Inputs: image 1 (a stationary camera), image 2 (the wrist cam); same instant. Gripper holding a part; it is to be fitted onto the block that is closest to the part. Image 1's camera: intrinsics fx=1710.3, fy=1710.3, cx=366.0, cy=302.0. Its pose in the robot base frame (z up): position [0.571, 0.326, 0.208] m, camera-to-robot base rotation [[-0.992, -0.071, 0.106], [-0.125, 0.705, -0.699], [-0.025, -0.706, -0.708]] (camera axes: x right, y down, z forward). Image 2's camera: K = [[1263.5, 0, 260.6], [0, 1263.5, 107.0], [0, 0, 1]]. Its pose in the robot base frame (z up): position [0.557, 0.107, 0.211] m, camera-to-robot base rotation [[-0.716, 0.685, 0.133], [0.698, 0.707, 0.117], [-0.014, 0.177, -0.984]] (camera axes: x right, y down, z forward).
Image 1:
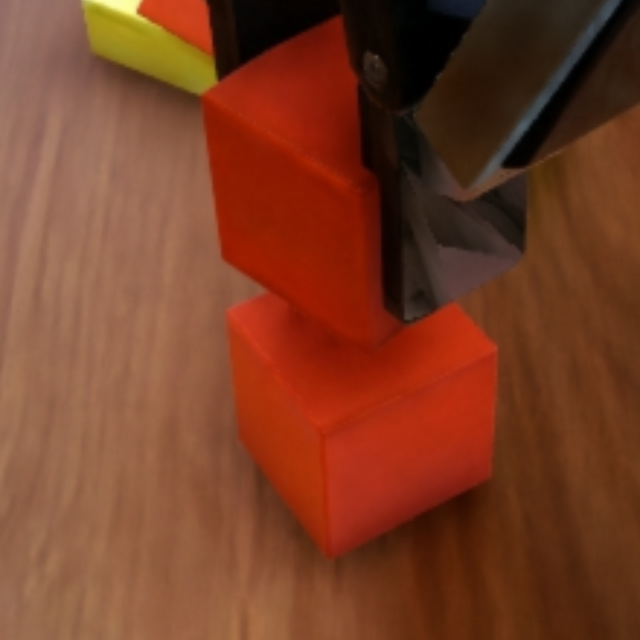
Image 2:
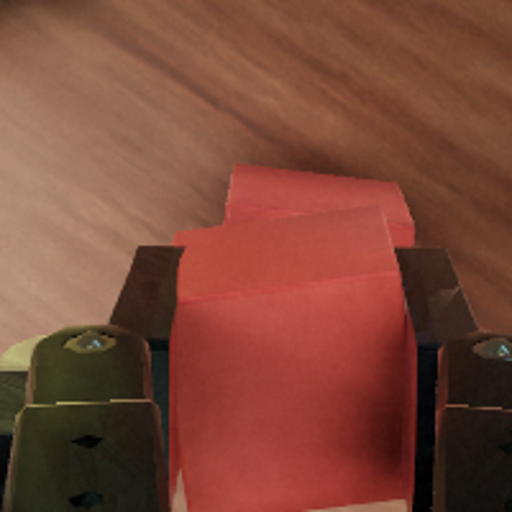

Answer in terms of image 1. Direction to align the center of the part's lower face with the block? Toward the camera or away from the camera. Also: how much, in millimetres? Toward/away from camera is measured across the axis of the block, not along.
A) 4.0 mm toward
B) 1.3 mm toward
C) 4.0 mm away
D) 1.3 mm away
A
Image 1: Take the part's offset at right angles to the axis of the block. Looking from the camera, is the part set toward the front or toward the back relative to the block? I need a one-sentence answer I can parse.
It is set toward the back.
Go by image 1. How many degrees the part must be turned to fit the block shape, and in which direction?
15° clockwise
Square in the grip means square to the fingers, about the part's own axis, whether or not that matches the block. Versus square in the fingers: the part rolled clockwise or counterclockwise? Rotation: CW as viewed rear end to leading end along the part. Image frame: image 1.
counterclockwise
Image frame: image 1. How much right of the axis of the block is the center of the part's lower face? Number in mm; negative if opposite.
1.0
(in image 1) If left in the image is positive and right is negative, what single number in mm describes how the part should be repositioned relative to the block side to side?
+1.0 mm
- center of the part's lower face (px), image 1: (363, 254)
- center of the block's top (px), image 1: (359, 328)
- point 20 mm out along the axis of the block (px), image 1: (355, 226)
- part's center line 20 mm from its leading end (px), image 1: (357, 146)
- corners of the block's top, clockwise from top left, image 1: (221, 308), (393, 233), (500, 347), (321, 434)
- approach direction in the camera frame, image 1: [0.03, 0.71, 0.71]
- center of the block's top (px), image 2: (308, 309)
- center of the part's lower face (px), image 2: (291, 314)
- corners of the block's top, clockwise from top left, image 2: (224, 202), (417, 225), (389, 414), (201, 391)
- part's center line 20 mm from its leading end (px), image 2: (293, 370)
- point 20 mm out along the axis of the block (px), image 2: (311, 359)
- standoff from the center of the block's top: 10.9 mm
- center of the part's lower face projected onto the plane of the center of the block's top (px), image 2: (291, 289)
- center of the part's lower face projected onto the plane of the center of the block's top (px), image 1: (365, 308)
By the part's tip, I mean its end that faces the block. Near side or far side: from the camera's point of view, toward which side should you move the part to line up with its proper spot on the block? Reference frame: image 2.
Far side
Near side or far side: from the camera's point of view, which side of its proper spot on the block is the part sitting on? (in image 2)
Near side
